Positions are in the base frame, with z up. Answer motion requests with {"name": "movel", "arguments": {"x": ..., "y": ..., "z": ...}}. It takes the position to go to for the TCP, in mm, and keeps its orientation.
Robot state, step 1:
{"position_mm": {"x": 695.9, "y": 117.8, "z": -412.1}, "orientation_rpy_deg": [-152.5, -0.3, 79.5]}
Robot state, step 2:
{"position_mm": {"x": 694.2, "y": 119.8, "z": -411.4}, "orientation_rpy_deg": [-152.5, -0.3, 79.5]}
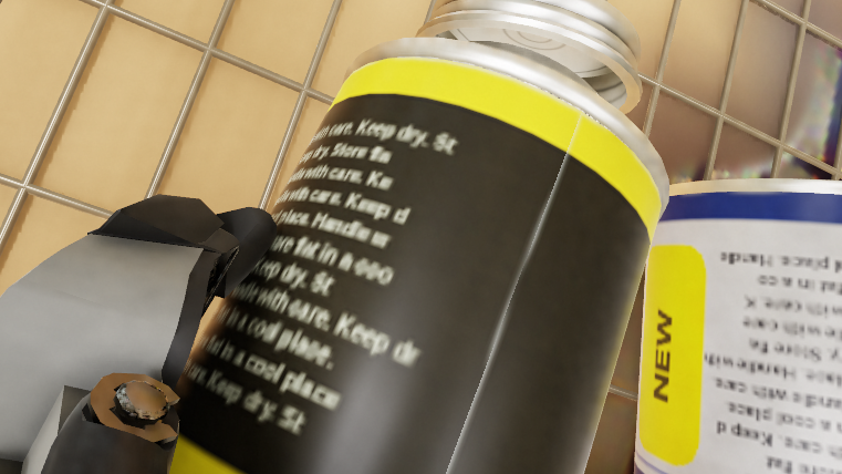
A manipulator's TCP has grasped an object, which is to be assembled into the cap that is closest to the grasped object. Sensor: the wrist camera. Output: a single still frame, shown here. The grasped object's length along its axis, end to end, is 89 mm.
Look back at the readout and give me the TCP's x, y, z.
{"x": 694.2, "y": 119.8, "z": -411.4}
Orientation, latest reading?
[-152.5, -0.3, 79.5]
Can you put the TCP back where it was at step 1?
{"name": "movel", "arguments": {"x": 695.9, "y": 117.8, "z": -412.1}}
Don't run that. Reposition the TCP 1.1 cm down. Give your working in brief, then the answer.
Now at {"x": 694.2, "y": 119.8, "z": -411.4}
Move by {"x": 0.0, "y": 0.0, "z": -11.0}
x: 694.2 + 0.0 = 694.2
y: 119.8 + 0.0 = 119.8
z: -411.4 - 11.0 = -422.4
Final answer: {"name": "movel", "arguments": {"x": 694.2, "y": 119.8, "z": -422.4}}
